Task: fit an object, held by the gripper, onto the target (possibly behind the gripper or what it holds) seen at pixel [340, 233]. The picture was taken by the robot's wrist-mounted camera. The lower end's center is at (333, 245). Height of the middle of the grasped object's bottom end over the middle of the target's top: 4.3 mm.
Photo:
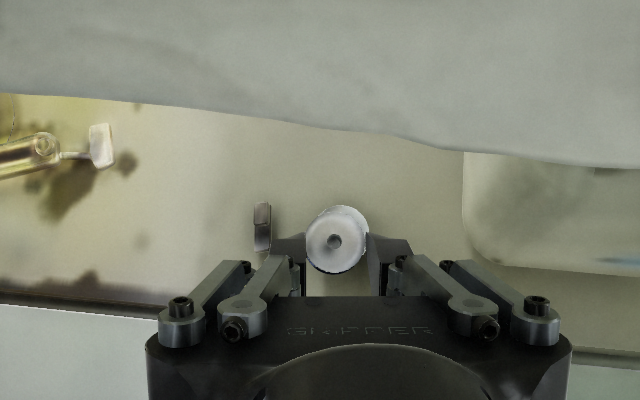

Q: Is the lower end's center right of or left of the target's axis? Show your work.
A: Lower end at (333, 245), target at (340, 233)
Gap along the axis ≈ 4.3 mm
Pushed straight on, it lands at (333, 247)
Its miss has a component of 6.5 px left
Scale that way ≈ 2.25 px/mm
Offset = 6.5 / 2.25 = 2.9 mm
Answer: Left
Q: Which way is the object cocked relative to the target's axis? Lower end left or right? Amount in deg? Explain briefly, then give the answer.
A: Lower end at (333, 245)
10 mm back along its center line: (334, 241)
If it were straight, that would be at (331, 241)
The difference has a component of 2.5 px right
At about 2.39 px/mm, that's 2.5 / 2.39 = 1.0 mm
Its tail end leans asin(1.0 / 10) = 6° that way, so its lower end points left
Answer: Left, 6°
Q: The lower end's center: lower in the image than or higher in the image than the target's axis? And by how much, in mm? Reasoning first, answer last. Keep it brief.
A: Lower end at (333, 245), target at (340, 233)
Gap along the axis ≈ 4.3 mm
Pushed straight on, it lands at (333, 247)
Its miss has a component of 13.9 px down in the image
Scale that way ≈ 2.22 px/mm
Offset = 13.9 / 2.22 = 6.3 mm
Answer: Lower, 6.3 mm
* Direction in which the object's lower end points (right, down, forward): [-0.02, 0.22, 0.98]
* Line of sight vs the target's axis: 12°
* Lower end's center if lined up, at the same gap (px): (339, 231)
